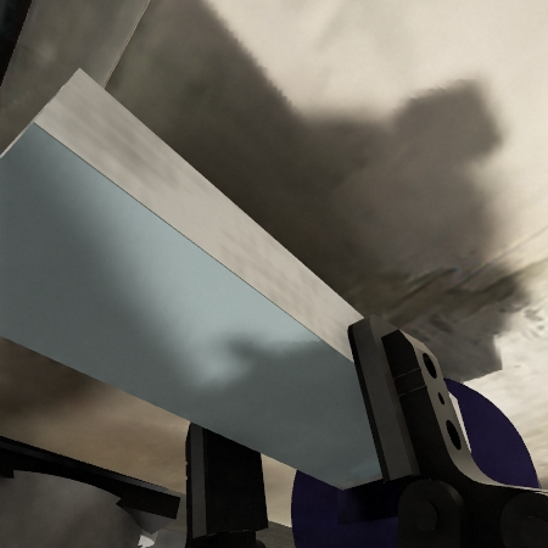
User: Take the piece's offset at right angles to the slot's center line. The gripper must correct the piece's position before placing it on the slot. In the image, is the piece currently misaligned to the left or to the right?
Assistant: To the right
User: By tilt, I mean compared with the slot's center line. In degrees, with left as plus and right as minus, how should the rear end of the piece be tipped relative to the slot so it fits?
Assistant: -12°
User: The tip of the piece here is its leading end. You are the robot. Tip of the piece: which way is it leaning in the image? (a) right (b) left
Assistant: a
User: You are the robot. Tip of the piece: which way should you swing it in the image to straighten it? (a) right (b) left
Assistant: b
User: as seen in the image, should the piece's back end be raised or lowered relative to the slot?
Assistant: it should be raised.
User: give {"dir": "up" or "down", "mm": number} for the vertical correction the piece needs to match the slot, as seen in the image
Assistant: {"dir": "down", "mm": 2.7}
